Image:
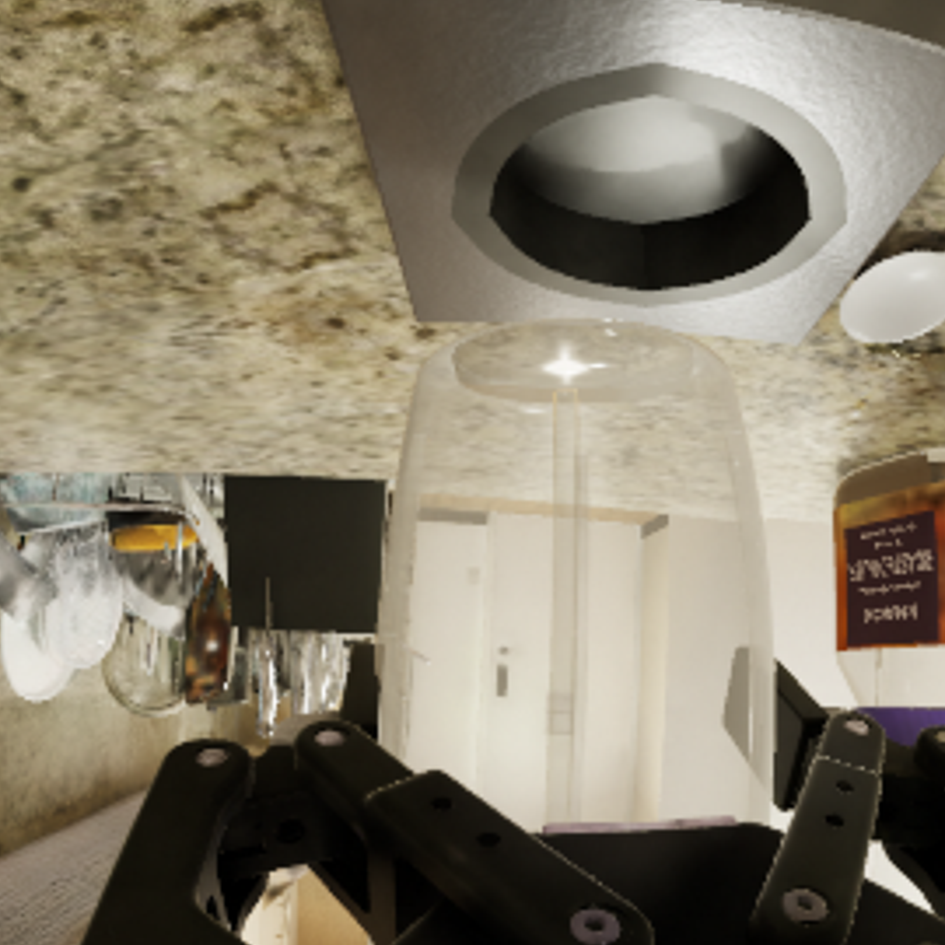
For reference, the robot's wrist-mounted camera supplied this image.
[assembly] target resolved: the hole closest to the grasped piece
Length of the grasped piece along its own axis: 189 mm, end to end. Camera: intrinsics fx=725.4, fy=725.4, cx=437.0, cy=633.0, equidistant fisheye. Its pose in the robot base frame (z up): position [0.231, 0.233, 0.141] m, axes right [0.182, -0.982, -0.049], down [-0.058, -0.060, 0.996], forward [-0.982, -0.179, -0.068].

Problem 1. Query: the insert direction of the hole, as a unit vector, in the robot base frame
[0.00, 0.00, -1.00]
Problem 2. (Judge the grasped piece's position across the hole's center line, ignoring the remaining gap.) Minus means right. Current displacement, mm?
20 mm
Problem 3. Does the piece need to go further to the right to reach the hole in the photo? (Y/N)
Y
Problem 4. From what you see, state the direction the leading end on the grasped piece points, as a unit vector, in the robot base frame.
[0.15, 0.07, -0.99]
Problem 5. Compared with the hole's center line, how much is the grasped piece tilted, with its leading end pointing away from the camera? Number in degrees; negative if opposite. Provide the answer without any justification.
-10
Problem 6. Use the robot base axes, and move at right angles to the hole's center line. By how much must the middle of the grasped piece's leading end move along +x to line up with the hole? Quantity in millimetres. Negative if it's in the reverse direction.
+7
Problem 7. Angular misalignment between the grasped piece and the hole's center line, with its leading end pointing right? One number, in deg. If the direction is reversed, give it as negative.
0
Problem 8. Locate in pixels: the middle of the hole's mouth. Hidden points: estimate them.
(651, 210)
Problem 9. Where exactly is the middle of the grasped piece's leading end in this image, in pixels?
(573, 358)
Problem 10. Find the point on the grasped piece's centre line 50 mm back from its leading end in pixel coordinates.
(575, 590)
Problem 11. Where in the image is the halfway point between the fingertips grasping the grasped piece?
(558, 661)
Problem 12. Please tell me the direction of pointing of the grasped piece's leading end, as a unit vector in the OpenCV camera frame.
[0.00, -1.00, -0.09]
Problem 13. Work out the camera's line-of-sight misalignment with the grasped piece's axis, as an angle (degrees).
74°
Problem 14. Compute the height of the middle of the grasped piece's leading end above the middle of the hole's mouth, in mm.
42 mm
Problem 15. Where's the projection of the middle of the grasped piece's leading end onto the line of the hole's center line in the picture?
(663, 362)
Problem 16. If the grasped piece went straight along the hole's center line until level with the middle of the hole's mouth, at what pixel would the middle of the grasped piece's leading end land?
(569, 207)
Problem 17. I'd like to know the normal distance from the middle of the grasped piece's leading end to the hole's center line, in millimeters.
20 mm
